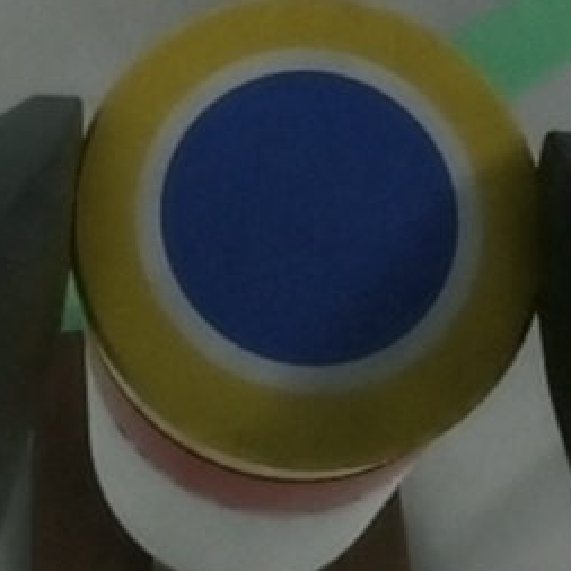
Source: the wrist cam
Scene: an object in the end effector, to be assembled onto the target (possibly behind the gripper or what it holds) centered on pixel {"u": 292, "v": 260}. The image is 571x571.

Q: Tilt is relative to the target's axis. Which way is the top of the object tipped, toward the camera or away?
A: toward
